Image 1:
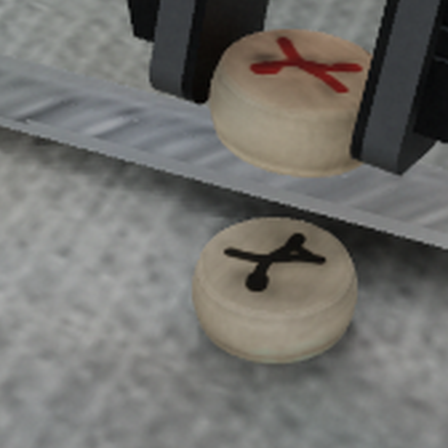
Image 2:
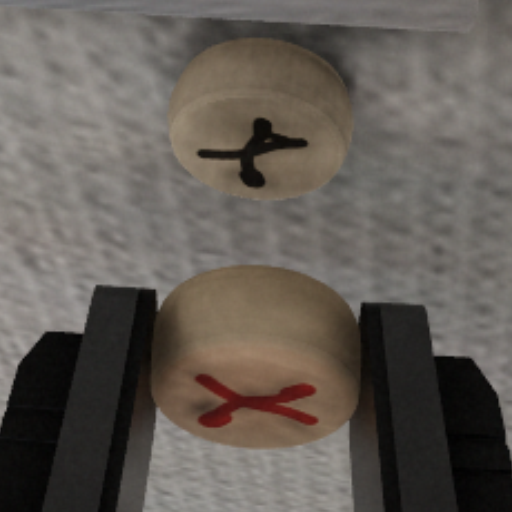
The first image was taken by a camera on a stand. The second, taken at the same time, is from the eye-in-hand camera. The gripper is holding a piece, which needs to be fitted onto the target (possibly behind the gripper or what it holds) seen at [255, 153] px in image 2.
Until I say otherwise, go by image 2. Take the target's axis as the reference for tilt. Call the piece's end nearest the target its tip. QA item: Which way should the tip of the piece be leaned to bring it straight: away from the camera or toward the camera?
The tip should be leaned 5° toward the camera.

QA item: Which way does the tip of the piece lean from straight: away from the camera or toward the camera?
The tip leans 5° away from the camera.

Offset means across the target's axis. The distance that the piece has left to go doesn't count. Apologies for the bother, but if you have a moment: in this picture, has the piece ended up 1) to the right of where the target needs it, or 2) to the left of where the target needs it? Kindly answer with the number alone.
1

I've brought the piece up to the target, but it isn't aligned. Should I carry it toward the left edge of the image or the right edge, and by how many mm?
The left edge, 2.8 mm

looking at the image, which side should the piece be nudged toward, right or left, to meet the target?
left

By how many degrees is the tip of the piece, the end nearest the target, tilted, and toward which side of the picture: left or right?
3° to the left

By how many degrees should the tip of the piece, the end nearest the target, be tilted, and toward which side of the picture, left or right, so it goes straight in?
3° to the right

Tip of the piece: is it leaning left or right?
Left.
